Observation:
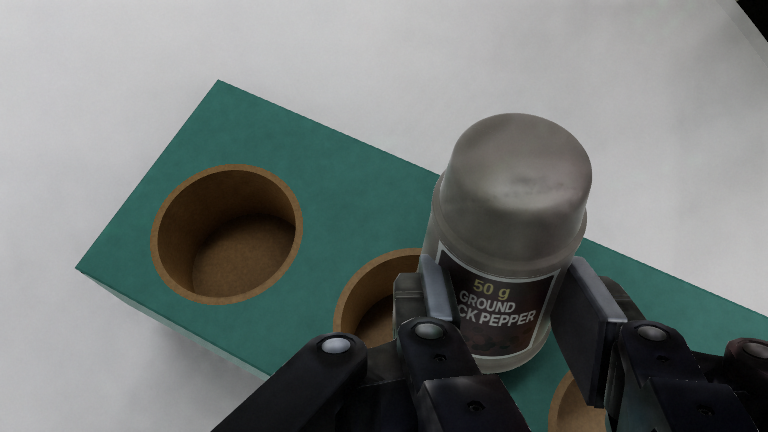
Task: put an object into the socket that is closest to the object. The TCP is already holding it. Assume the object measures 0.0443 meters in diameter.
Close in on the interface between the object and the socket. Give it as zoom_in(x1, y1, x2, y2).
zoom_in(210, 32, 610, 432)
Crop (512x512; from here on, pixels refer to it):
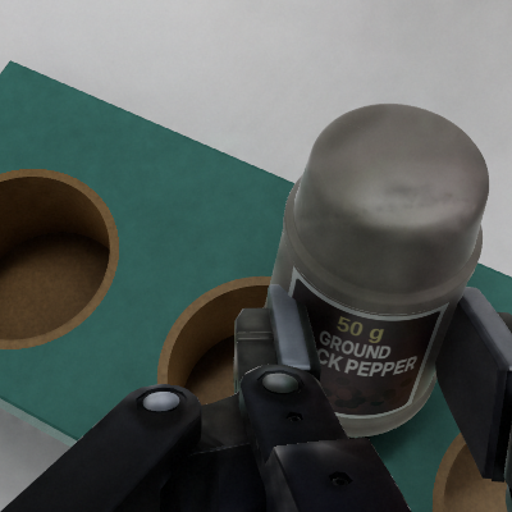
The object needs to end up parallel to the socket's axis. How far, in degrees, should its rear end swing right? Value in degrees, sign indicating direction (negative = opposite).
-1
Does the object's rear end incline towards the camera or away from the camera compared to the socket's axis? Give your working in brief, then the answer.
If it were straight, the object would be seen about 17° from end-on
It's seen about 30° from end-on
Its rear end leans 30 - 17 = 13° away from the camera, so its leading end points towards the camera
So: Away
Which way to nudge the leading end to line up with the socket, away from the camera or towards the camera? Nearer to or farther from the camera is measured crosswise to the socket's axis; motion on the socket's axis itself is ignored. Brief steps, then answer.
Leading end at (344, 352), socket at (263, 375)
Gap along the axis ≈ 10.7 mm
Pushed straight in, it lands at (340, 364)
Its miss has a component of 25.3 px away from the camera
Scale that way ≈ 3.83 px/mm
Offset = 25.3 / 3.83 = 6.6 mm
So: Towards
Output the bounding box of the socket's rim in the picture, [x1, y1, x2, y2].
[167, 285, 360, 474]
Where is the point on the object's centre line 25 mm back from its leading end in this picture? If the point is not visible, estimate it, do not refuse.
(361, 296)
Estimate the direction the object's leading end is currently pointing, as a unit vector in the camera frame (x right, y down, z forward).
[-0.03, 0.60, 0.80]
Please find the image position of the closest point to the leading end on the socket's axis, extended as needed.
(263, 363)
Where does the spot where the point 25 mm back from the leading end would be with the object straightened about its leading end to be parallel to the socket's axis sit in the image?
(355, 319)
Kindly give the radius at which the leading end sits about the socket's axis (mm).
19.7
